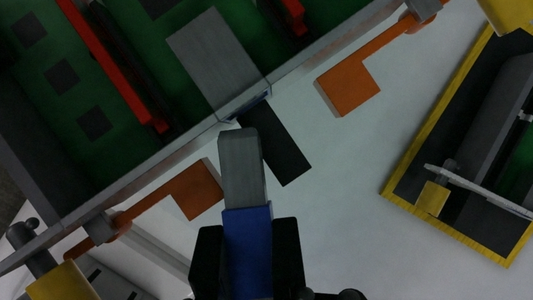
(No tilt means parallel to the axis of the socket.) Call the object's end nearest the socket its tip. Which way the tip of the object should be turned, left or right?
It should be turned to the left.

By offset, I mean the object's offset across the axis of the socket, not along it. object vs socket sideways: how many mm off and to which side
6 mm, left

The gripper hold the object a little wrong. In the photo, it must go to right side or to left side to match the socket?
Right side

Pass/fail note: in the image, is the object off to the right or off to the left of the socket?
Off to the left

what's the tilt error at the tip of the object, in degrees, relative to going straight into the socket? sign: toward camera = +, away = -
-2°
